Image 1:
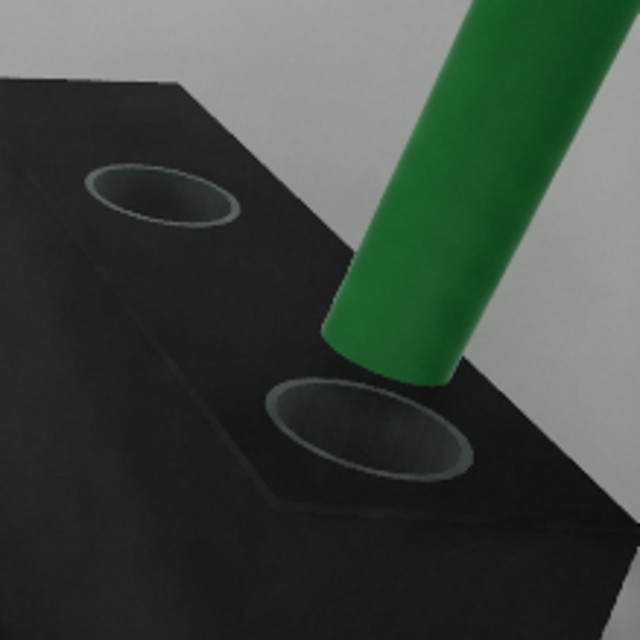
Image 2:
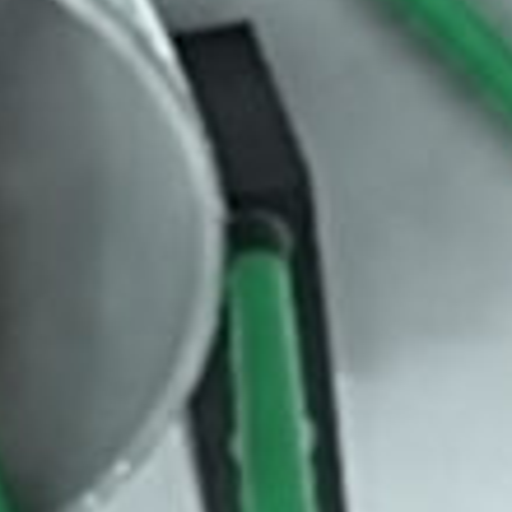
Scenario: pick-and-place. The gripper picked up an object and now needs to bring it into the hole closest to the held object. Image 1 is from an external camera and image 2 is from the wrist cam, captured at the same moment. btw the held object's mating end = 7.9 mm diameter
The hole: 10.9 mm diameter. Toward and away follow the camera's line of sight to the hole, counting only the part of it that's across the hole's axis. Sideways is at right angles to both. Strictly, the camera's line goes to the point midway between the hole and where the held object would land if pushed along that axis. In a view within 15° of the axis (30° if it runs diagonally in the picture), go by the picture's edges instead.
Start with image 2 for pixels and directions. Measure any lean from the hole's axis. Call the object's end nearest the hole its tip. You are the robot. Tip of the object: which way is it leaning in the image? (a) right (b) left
a
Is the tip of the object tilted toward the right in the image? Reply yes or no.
yes
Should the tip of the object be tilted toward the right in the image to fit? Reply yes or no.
no
